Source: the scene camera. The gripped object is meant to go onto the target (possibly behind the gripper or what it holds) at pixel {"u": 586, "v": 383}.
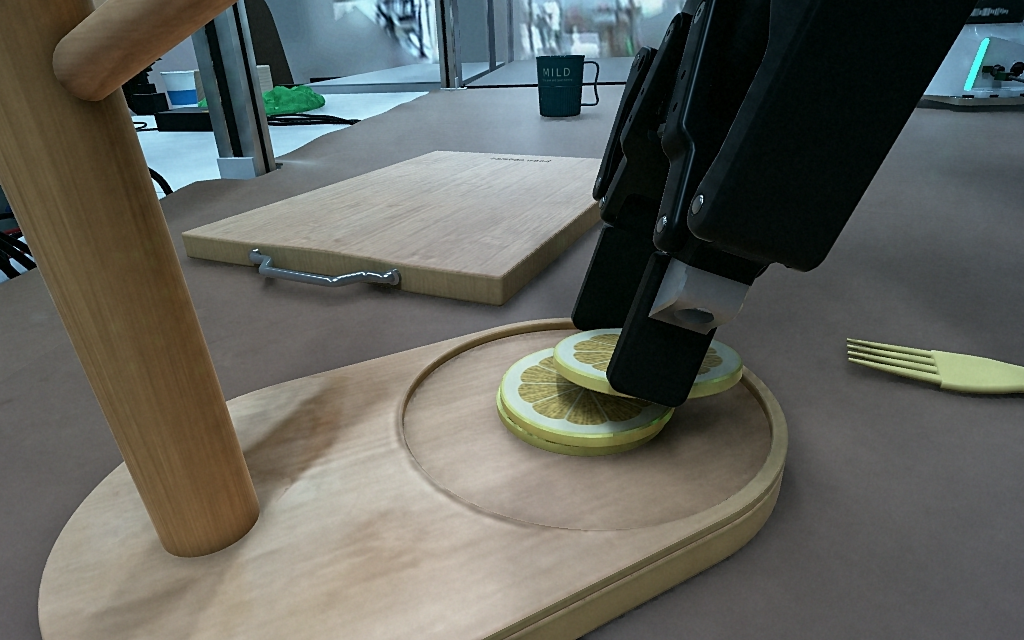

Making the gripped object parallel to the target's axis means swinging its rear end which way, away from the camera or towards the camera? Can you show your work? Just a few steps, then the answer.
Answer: If it were straight, the gripped object would be seen about 61° from end-on
It's seen about 71° from end-on
Its rear end leans 71 - 61 = 10° away from the camera, so its leading end points towards the camera
So: Towards
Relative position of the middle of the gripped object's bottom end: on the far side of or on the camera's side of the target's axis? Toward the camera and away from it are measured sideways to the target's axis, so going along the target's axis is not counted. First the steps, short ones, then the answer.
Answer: Leading end at [644, 364], target at [586, 383]
Gap along the axis ≈ 10.0 mm
Pushed straight on, it lands at [642, 391]
Its miss has a component of 4.1 px towards the camera
Scale that way ≈ 1.59 px/mm
Offset = 4.1 / 1.59 = 2.6 mm
So: Camera's side
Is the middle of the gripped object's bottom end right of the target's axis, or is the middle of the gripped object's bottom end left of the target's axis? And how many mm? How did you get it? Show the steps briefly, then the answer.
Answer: Leading end at [644, 364], target at [586, 383]
Gap along the axis ≈ 10.0 mm
Pushed straight on, it lands at [642, 391]
Its miss has a component of 56.3 px right
Scale that way ≈ 3.08 px/mm
Offset = 56.3 / 3.08 = 18.3 mm
So: Right, 18.3 mm
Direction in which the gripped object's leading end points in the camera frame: [0.01, 0.97, 0.26]
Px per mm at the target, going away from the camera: 1.6
